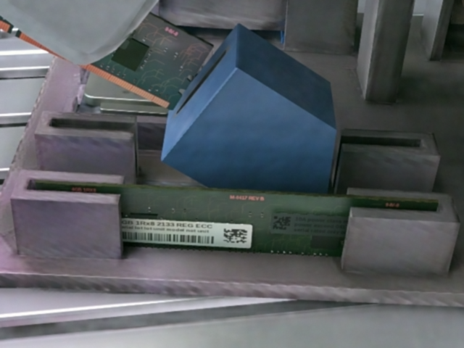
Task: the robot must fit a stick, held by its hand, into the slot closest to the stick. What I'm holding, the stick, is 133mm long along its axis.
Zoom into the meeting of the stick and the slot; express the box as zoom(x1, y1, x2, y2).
zoom(100, 0, 260, 160)
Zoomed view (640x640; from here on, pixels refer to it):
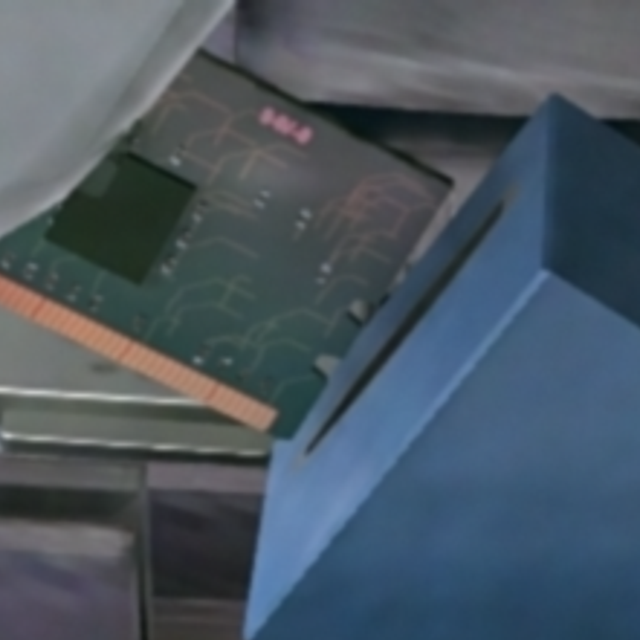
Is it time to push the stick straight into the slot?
No. Swing the stick's rear end 5° up in the image and 2° closer to the camera, pivoting on its leading end. Then push it straight in.
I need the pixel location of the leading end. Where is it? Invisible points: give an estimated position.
(370, 315)
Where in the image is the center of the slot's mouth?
(401, 333)
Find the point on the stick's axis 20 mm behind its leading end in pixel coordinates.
(166, 213)
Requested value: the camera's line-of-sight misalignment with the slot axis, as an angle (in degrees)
76°
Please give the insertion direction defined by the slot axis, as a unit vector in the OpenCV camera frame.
[0.82, 0.47, 0.33]
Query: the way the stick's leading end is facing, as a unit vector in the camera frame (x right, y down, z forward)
[0.87, 0.41, 0.29]
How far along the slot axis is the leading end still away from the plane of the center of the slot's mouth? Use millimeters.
3.3 mm
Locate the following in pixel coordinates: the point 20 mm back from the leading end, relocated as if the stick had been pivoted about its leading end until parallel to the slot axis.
(176, 197)
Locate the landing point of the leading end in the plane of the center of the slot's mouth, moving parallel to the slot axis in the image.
(400, 334)
